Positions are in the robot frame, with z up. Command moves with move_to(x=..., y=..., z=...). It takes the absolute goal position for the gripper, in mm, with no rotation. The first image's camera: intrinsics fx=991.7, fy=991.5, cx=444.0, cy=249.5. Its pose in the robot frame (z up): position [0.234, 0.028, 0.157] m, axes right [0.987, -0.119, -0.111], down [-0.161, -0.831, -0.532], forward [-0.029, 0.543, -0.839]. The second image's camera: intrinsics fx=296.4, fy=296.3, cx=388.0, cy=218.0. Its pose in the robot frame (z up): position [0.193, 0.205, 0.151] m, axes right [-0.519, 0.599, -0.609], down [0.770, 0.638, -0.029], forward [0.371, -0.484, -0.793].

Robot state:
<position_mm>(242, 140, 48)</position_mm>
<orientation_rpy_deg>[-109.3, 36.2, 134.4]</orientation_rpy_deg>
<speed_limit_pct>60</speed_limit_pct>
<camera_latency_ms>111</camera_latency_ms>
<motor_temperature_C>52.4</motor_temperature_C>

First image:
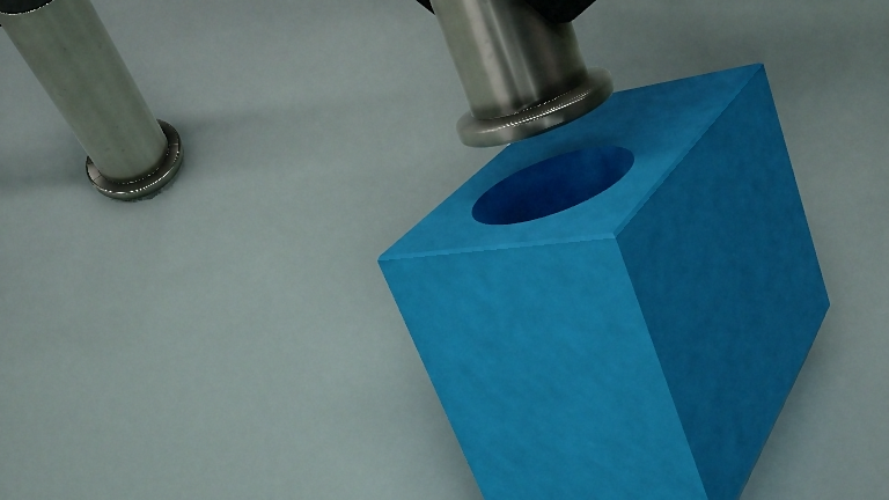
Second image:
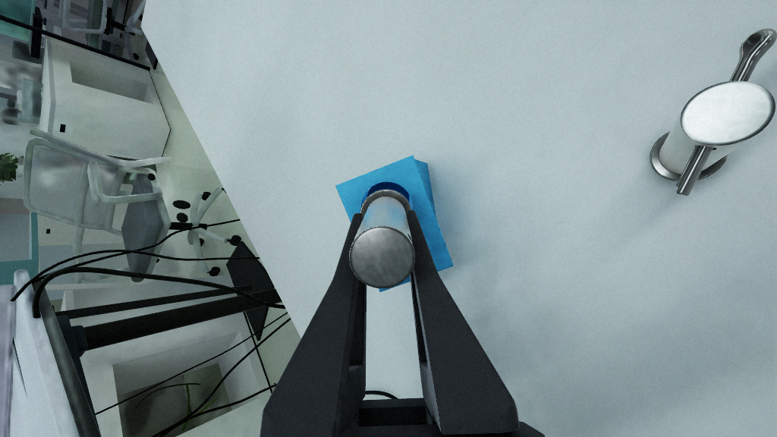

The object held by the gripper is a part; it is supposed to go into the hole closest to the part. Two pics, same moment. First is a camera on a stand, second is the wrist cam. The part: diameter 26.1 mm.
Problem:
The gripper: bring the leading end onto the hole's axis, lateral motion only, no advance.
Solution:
move_to(x=240, y=139, z=48)

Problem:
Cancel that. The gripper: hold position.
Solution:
move_to(x=242, y=140, z=48)

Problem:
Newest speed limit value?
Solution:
60%
